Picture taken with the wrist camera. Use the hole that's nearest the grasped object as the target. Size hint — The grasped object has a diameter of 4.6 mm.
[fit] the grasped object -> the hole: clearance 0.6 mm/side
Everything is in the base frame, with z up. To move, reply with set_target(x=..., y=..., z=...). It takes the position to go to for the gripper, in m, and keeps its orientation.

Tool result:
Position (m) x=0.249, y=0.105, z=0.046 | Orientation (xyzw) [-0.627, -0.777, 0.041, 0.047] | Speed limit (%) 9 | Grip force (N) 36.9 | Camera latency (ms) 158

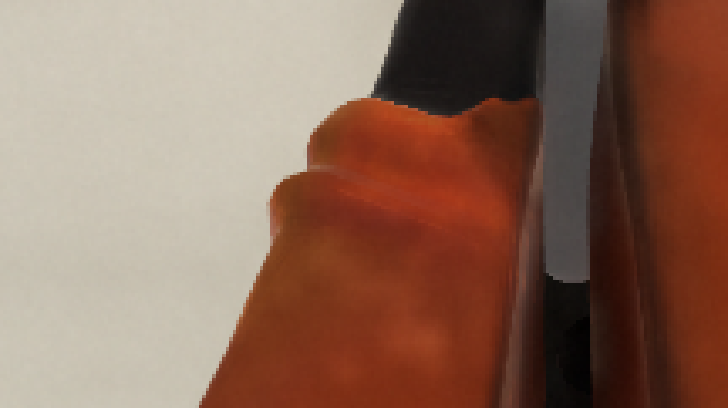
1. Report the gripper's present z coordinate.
0.046 m
